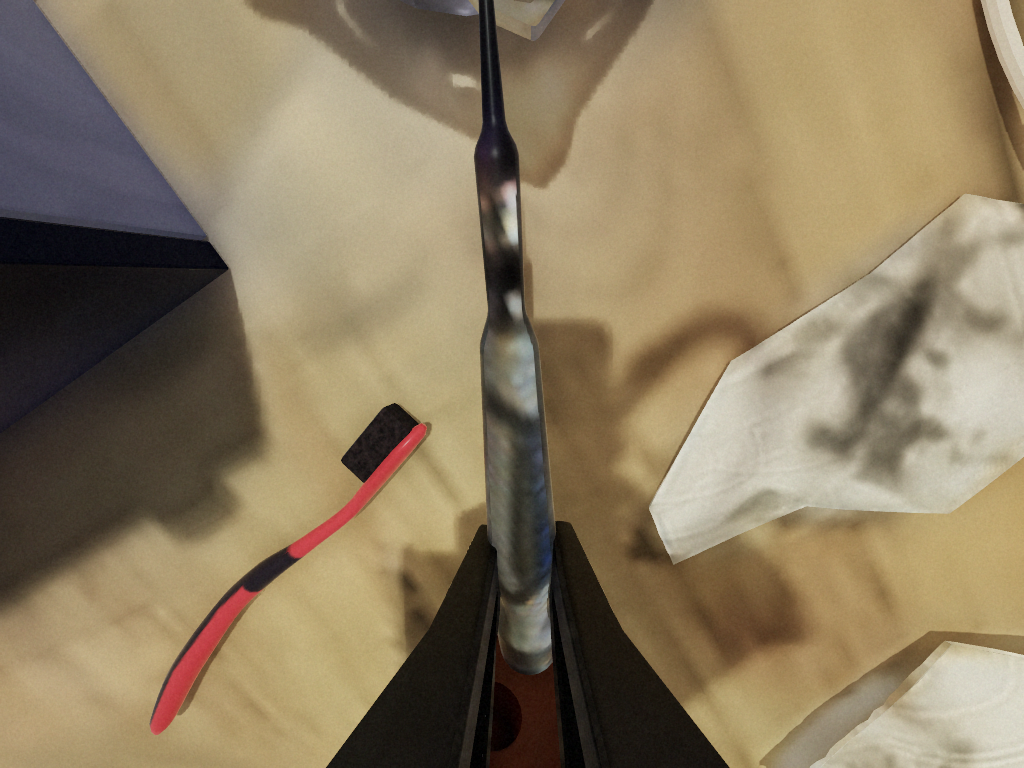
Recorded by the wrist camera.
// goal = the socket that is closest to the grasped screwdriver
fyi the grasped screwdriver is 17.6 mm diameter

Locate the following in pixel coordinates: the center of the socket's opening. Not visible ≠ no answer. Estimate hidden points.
(490, 713)

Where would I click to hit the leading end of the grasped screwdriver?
(528, 642)

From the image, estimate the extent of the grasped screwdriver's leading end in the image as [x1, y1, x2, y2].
[499, 613, 558, 675]

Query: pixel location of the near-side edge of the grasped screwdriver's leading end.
(523, 674)

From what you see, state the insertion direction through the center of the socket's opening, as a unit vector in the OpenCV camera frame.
[-0.18, 0.95, 0.26]

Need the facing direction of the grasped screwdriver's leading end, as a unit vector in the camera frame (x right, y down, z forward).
[0.06, 0.88, 0.47]

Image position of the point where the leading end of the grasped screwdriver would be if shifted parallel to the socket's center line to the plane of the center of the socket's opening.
(513, 706)

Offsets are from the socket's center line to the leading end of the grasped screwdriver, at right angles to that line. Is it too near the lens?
No

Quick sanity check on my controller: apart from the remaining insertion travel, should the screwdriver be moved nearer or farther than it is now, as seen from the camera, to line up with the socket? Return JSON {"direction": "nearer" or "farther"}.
{"direction": "nearer"}

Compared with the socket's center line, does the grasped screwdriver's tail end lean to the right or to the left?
Left

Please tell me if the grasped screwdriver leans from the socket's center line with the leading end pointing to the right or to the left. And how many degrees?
Right, 10 degrees

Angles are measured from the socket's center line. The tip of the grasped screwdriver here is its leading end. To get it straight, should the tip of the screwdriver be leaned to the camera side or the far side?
Lean it 16° to the camera side.

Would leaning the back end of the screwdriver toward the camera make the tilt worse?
Yes

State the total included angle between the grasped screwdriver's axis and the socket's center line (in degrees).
19 degrees
